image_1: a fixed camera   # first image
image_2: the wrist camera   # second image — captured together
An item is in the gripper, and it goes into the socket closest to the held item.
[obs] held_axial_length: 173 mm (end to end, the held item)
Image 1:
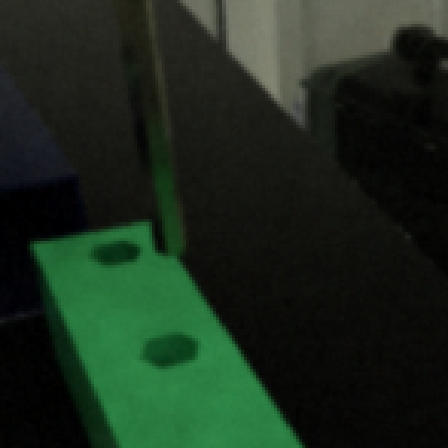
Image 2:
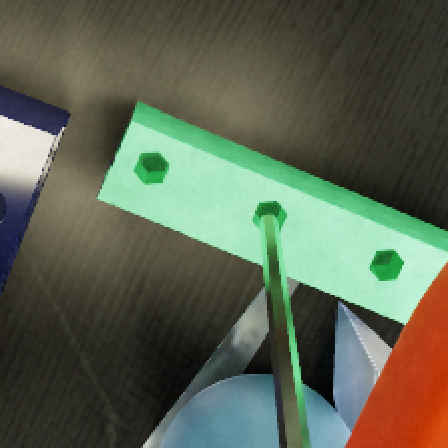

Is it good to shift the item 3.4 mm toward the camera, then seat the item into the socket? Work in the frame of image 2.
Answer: No. That move goes the wrong way. Shift the item 3.4 mm away from the camera. Then slide it straight in.
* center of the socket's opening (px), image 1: [170, 350]
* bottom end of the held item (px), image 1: [171, 252]
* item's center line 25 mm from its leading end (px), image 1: [153, 79]
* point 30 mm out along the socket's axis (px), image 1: [143, 163]
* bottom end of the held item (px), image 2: [268, 221]
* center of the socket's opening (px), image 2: [269, 217]
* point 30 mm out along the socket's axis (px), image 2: [276, 254]
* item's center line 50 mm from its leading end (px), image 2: [282, 287]
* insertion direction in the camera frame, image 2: [-0.05, -0.09, 0.99]
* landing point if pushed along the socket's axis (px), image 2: [265, 204]
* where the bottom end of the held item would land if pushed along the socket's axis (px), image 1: [182, 338]
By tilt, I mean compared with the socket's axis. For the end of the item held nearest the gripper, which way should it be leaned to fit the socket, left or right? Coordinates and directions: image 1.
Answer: left
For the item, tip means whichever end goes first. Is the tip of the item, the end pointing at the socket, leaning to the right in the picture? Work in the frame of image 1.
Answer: No
